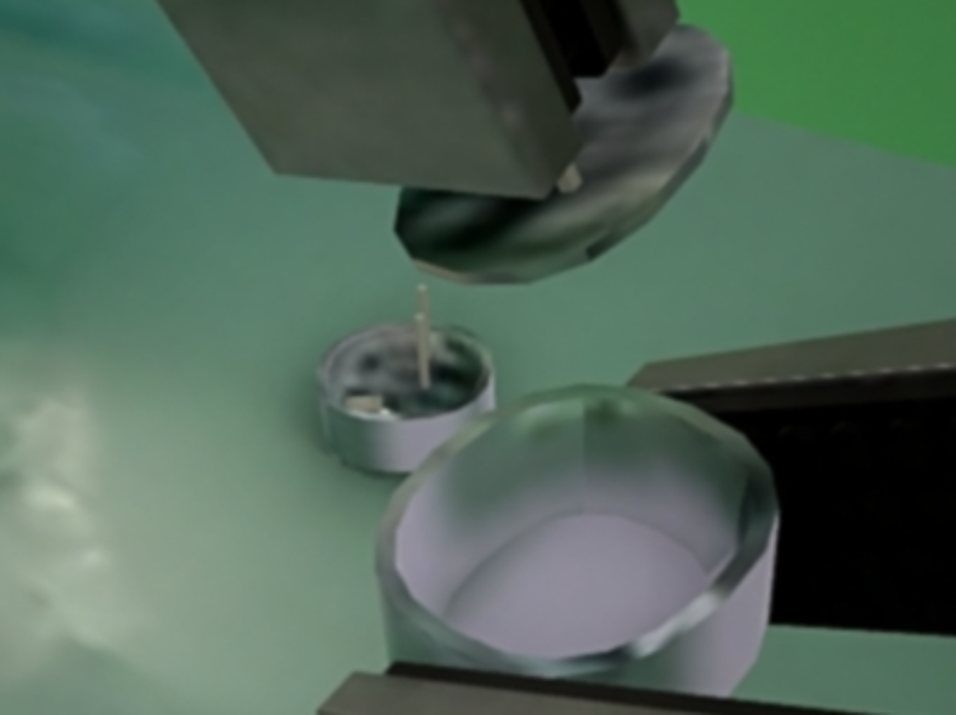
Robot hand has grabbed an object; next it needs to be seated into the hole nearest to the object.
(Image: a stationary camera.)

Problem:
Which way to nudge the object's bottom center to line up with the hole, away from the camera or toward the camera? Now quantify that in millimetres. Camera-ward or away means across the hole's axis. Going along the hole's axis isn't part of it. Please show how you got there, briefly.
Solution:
Bottom at (560, 156), hole at (570, 522)
Gap along the axis ≈ 19.1 mm
Pushed straight in, it lands at (563, 359)
Its miss has a component of 163.4 px away from the camera
Scale that way ≈ 10.02 px/mm
Offset = 163.4 / 10.02 = 16.3 mm
So: Toward, 16.3 mm
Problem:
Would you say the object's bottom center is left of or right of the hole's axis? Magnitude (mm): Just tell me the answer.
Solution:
Left, 0.3 mm
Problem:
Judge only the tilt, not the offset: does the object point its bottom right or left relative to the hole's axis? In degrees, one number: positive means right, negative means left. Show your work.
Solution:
Bottom at (560, 156)
10 mm back along its center line: (505, 44)
If it were straight, that would be at (558, 31)
The difference has a component of 53.9 px left
At about 16.9 px/mm, that's 53.9 / 16.9 = 3.2 mm
Its top leans asin(3.2 / 10) = 19° that way, so its bottom points right
So: 19
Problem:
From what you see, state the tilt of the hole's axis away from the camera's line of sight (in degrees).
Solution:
41°
